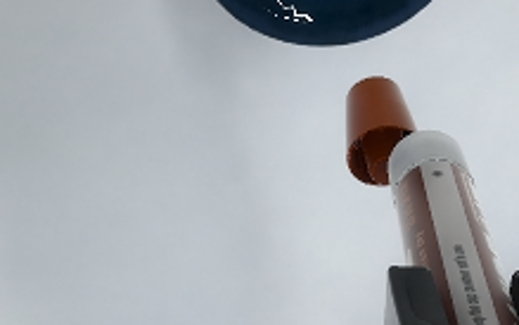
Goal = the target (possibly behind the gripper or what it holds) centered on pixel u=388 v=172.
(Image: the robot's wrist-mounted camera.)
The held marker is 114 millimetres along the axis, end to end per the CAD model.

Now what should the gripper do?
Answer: Tilt the held marker's tail end 16° away from the camera, pivoting on its leading end. Shift the held marker 8.8 mm left and 1.6 mm away from the camera. Then slide it straight on.
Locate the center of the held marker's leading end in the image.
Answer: [426, 165]
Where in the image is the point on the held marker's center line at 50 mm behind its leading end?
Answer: [455, 277]
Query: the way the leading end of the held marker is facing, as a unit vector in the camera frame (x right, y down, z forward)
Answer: [0.01, -0.48, 0.88]
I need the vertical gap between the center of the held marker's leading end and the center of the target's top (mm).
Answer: 2.4 mm
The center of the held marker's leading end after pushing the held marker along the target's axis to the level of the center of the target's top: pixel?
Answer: [424, 158]
